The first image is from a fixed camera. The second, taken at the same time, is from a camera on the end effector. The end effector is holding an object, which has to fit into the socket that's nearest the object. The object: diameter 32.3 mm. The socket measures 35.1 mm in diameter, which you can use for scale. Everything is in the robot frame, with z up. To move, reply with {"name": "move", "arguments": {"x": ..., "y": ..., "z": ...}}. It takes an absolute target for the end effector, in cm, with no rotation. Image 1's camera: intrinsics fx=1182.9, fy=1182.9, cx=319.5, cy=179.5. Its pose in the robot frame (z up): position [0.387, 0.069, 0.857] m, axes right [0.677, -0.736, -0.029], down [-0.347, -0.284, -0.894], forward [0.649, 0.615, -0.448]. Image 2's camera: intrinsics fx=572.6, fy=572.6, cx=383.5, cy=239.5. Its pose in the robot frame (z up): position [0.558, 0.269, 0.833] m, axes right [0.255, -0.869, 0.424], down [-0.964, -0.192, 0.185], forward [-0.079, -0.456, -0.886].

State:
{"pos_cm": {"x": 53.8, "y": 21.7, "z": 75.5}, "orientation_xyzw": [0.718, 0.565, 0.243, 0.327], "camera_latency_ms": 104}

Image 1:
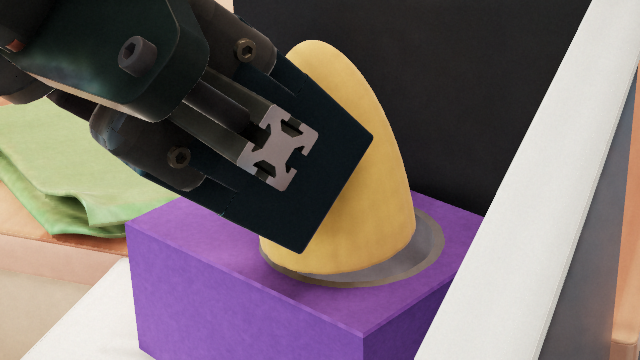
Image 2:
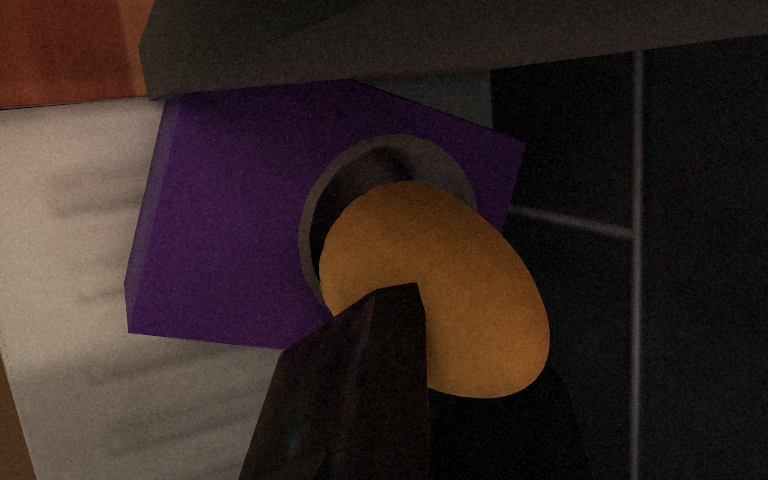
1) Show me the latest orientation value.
[0.718, 0.565, 0.243, 0.327]
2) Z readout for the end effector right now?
75.5 cm
